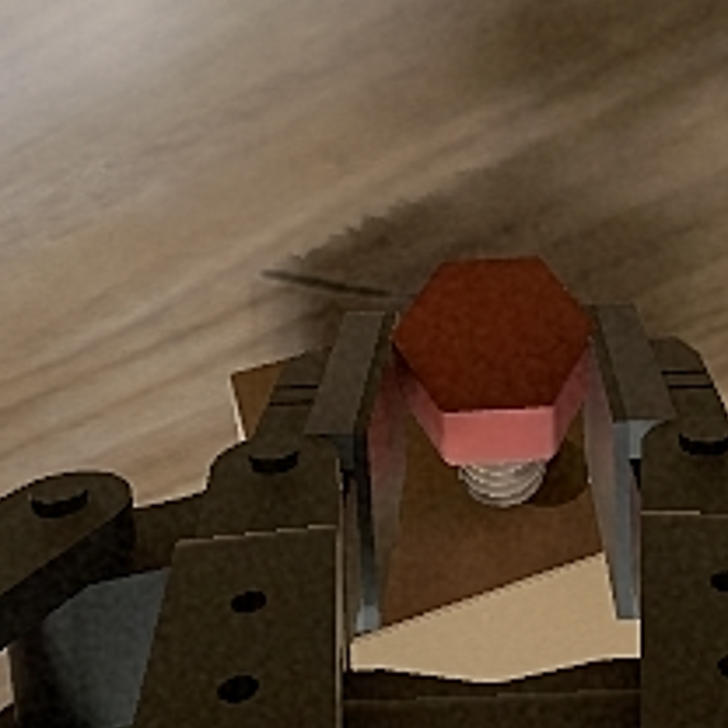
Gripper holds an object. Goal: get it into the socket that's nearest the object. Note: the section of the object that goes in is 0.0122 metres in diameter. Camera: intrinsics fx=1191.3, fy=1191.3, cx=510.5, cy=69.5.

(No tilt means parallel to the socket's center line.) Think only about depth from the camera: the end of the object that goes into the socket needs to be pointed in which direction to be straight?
Toward the camera
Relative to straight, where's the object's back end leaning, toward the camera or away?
It's leaning toward the camera.
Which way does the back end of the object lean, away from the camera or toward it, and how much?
Toward the camera, 14.4 degrees.
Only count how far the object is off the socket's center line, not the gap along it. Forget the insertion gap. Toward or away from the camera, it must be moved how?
Away from the camera
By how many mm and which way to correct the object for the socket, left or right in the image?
6 mm right
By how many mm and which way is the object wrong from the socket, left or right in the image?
6 mm left
